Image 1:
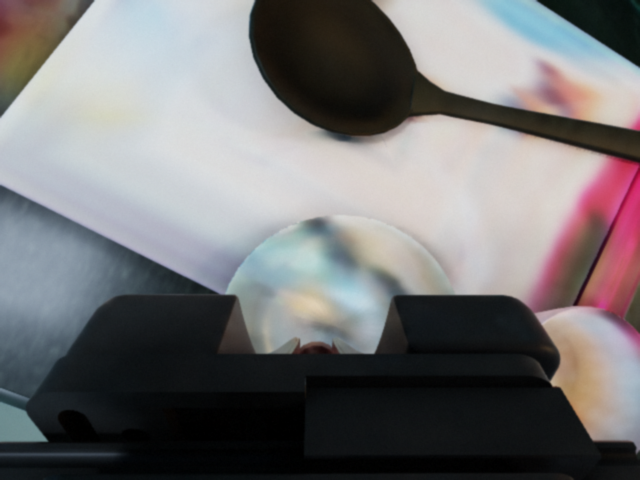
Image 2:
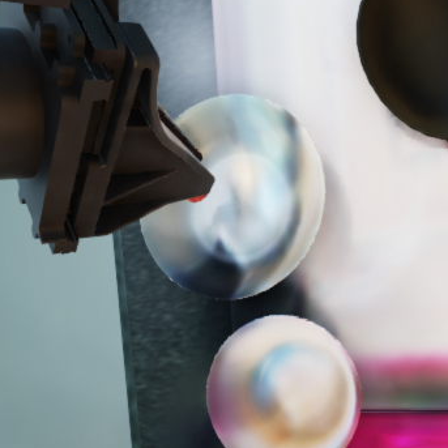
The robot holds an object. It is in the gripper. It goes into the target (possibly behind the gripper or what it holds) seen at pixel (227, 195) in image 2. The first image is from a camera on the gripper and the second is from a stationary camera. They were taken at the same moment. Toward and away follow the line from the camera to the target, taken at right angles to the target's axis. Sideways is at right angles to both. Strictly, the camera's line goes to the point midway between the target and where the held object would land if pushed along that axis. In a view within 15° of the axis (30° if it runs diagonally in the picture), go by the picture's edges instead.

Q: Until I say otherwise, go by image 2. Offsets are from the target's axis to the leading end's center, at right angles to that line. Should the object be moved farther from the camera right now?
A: No
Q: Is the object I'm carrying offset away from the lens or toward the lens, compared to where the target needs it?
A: It's offset away from the lens.
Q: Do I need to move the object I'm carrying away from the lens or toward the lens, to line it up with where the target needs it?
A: I need to move it toward the lens.
